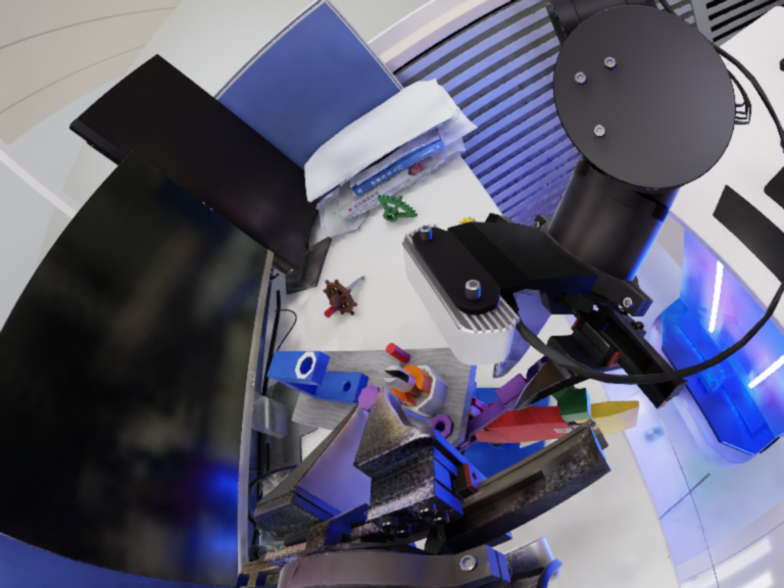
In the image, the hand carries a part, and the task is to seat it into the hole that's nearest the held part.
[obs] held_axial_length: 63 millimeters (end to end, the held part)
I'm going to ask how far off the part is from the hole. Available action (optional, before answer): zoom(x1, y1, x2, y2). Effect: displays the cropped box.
zoom(370, 370, 480, 480)
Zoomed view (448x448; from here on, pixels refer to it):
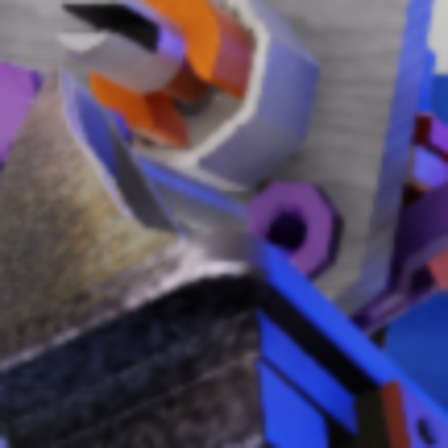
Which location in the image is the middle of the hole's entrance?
(283, 232)
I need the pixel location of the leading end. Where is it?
(239, 221)
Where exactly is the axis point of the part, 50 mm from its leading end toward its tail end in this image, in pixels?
(55, 141)
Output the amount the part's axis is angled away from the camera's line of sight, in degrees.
32°
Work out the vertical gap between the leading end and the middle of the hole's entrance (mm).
15.9 mm
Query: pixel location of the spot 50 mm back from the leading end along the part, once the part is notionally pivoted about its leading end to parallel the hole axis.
(50, 134)
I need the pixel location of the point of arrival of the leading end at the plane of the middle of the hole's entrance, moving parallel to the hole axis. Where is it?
(287, 242)
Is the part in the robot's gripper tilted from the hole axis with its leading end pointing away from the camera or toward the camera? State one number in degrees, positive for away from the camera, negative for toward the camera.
1
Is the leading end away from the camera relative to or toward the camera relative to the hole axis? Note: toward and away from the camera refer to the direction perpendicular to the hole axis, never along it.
toward
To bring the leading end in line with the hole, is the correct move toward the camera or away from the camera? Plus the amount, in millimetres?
away, 1.5 mm
